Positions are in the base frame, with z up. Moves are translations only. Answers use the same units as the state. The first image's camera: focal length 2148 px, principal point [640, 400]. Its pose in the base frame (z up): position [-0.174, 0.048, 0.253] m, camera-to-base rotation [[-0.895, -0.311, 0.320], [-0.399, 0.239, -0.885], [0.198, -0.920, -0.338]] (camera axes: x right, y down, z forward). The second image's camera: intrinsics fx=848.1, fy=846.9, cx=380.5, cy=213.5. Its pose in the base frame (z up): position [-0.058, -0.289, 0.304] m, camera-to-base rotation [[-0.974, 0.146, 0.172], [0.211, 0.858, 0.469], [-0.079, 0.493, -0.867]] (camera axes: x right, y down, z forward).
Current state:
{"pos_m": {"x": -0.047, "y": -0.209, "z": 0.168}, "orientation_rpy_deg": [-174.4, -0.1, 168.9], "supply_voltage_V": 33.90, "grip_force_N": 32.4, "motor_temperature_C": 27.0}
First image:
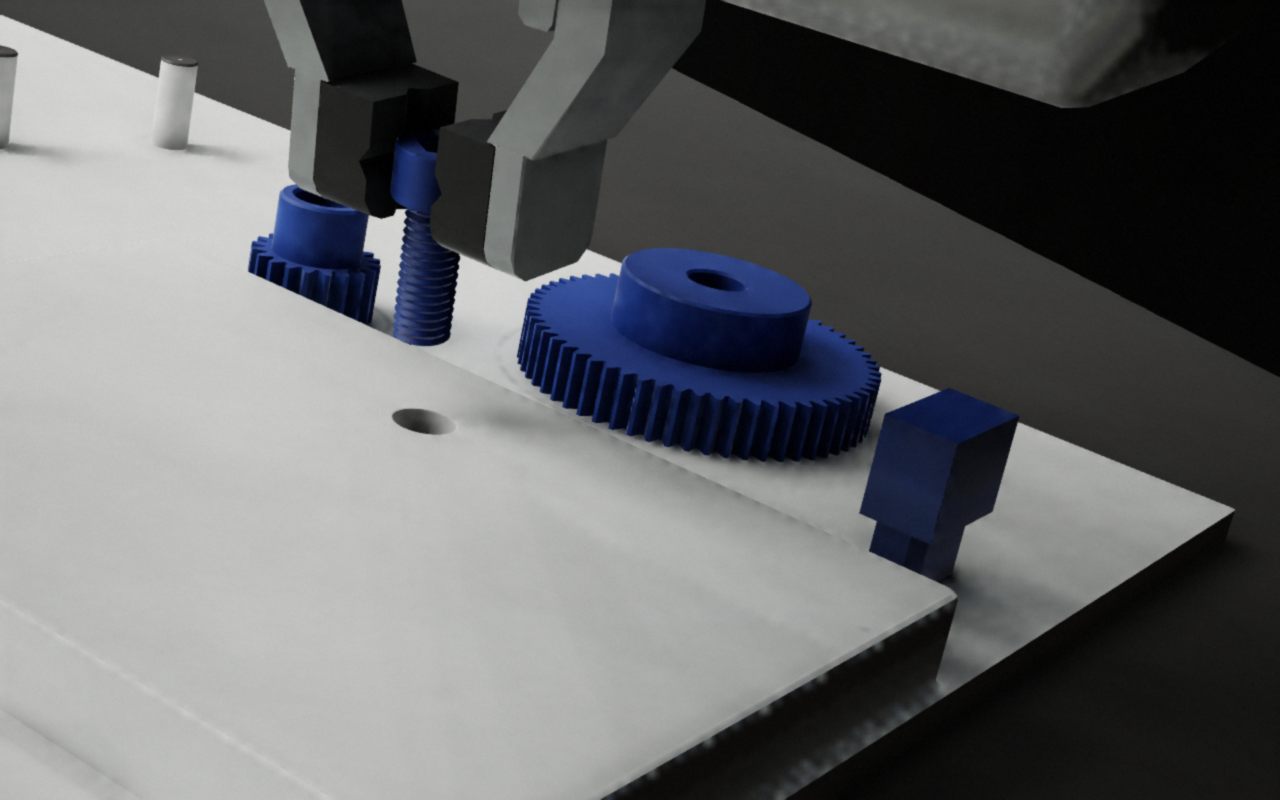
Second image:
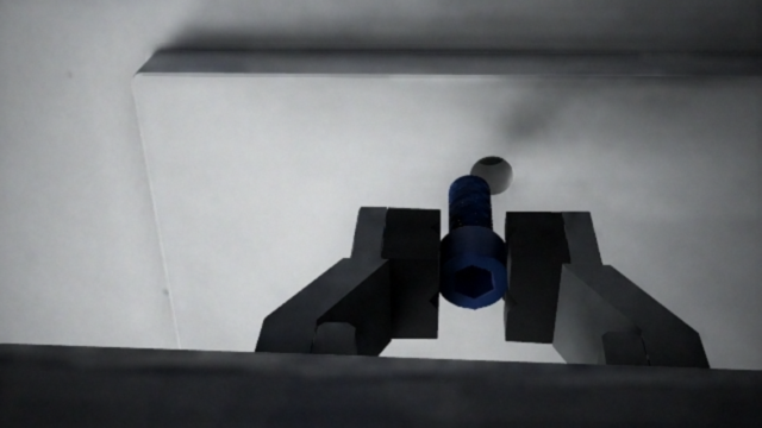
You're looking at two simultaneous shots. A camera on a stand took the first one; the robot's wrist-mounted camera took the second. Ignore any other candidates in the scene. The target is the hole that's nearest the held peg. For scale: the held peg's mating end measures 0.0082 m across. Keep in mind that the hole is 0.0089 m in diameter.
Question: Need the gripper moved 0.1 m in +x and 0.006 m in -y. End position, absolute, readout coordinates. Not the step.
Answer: {"x": 0.053, "y": -0.215, "z": 0.168}
